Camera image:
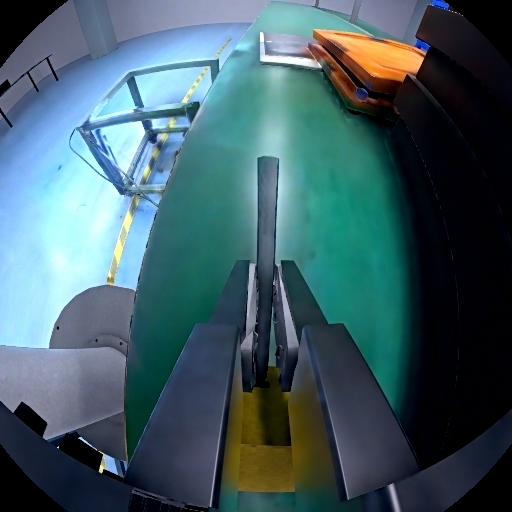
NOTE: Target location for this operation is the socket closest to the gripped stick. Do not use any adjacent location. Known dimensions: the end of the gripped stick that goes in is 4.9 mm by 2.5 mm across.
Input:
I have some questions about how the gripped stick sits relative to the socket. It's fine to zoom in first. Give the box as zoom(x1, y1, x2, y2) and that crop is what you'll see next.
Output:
zoom(210, 300, 310, 400)
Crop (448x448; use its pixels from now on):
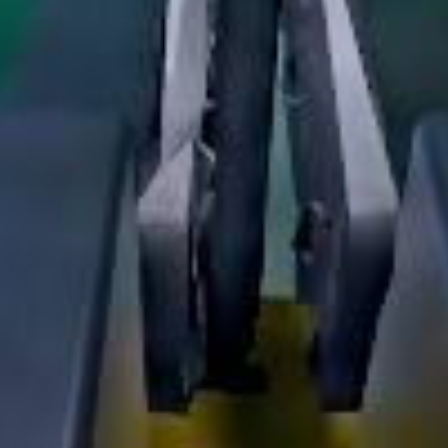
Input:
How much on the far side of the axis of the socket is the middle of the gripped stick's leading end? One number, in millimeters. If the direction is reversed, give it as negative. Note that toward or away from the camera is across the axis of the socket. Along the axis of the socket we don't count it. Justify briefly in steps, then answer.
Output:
Leading end at x=227, y=374, socket at x=227, y=376
Gap along the axis ≈ 0.4 mm
Pushed straight in, it lands at x=227, y=377
Its miss has a component of 1.0 px nearer to the camera
Scale that way ≈ 7.18 px/mm
Offset = 1.0 / 7.18 = 0.1 mm
So: -0.1
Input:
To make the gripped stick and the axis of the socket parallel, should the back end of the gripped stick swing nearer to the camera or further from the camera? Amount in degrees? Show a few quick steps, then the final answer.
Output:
If it were straight, the gripped stick would be seen about 50° from end-on
It's seen about 51° from end-on
Its back end leans 51 - 50 = 1° further from the camera, so its leading end points nearer to the camera
So: 1° nearer
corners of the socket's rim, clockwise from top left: x=189, y=358, x=265, y=364, x=267, y=395, x=187, y=388
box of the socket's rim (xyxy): [187, 358, 267, 395]
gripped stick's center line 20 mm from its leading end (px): x=236, y=174
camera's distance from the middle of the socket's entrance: 8.9 cm
